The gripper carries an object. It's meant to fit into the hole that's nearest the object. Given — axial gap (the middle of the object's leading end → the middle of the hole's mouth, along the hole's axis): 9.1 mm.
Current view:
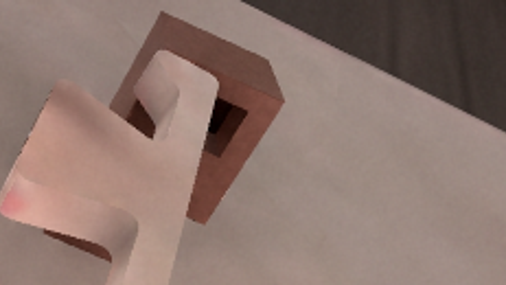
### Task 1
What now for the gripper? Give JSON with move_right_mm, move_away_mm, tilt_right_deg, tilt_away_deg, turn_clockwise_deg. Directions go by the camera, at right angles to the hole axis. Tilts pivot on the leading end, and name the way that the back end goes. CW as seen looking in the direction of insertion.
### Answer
{"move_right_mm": 3.2, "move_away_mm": 12.2, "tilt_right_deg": 13, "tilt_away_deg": -11, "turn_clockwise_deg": -2}
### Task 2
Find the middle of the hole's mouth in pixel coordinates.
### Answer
[200, 119]
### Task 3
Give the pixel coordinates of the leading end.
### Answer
[177, 80]
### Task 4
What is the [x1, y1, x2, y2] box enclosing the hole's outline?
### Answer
[152, 80, 249, 157]
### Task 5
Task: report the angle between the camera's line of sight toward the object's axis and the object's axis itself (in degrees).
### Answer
31.7°
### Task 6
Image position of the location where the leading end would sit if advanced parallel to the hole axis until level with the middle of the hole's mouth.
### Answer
[175, 64]
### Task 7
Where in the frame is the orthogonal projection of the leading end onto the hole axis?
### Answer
[202, 137]
